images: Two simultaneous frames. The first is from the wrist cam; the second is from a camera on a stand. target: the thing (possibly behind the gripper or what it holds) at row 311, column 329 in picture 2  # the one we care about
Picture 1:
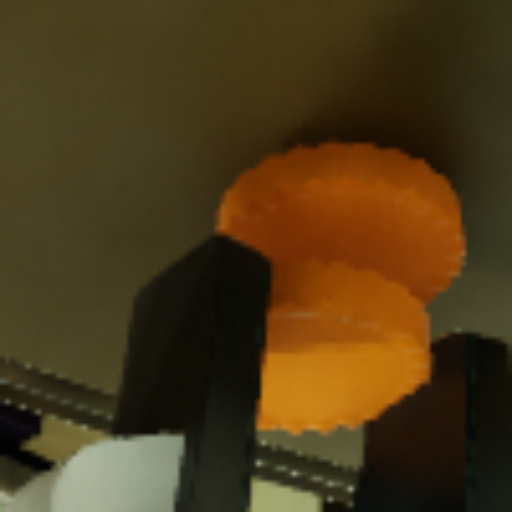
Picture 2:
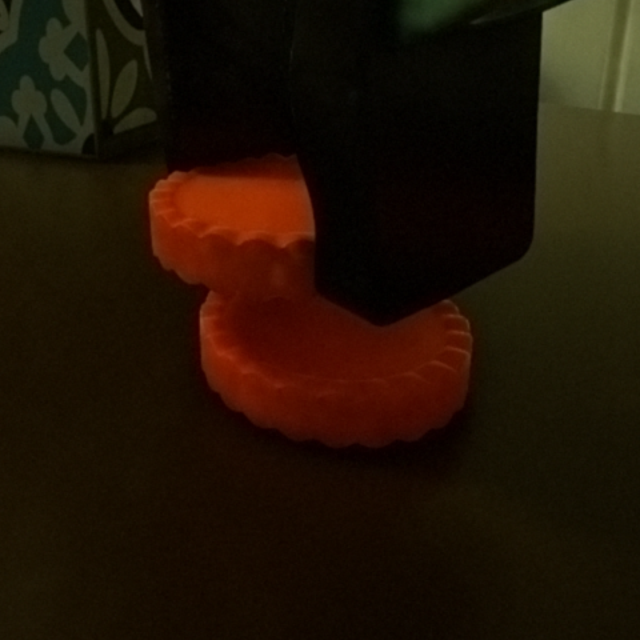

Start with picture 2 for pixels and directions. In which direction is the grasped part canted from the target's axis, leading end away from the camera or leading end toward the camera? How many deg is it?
1.0 degrees away
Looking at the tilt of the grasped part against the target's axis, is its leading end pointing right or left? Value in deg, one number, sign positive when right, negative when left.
+0.8
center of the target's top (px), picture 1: (340, 261)
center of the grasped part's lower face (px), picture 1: (300, 329)
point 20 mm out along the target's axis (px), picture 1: (345, 396)
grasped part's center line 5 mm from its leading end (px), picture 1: (300, 364)
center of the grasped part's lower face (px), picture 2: (284, 239)
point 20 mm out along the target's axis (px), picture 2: (333, 154)
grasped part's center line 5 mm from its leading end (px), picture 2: (283, 200)
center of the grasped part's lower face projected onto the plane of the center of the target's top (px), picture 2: (283, 308)
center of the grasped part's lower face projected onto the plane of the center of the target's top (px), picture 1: (300, 269)
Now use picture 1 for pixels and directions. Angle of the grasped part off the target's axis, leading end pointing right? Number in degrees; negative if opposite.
+0.5
